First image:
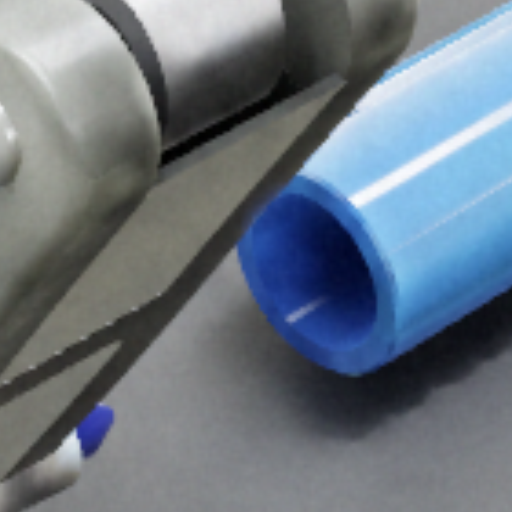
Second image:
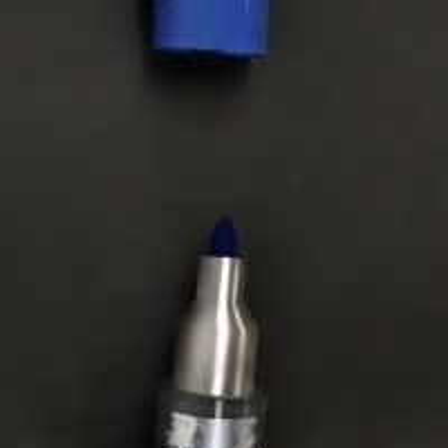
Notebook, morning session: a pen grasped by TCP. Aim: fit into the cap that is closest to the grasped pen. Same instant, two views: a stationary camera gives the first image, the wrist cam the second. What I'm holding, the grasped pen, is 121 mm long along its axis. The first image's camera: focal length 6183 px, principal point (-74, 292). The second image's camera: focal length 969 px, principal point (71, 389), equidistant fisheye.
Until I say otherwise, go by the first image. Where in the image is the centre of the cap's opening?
(313, 272)
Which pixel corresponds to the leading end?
(110, 413)
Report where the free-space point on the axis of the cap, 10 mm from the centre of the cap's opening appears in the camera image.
(221, 327)
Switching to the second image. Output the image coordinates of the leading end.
(225, 216)
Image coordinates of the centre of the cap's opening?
(208, 53)
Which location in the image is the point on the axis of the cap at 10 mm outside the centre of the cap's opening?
(205, 116)
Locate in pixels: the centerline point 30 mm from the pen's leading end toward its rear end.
(211, 401)
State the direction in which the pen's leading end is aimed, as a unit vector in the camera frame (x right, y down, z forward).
[0.05, -0.97, -0.23]
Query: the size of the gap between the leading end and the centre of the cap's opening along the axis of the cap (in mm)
25.5 mm
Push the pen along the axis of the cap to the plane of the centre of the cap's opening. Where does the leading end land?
(235, 54)
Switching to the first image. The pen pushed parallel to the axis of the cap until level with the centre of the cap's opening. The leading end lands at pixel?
(350, 268)
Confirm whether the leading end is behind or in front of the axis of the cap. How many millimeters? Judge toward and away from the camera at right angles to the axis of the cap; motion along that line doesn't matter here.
In front, 4.3 mm
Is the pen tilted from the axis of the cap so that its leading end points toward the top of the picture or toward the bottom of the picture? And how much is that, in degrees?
Down, 5°
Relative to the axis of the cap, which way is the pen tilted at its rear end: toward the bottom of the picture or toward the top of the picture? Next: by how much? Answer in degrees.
Up, 5°
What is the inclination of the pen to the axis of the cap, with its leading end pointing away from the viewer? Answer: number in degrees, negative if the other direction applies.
4
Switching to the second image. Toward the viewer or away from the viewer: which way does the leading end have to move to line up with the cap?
Away
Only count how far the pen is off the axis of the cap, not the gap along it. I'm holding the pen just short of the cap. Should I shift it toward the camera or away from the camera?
I should shift it away from the camera.
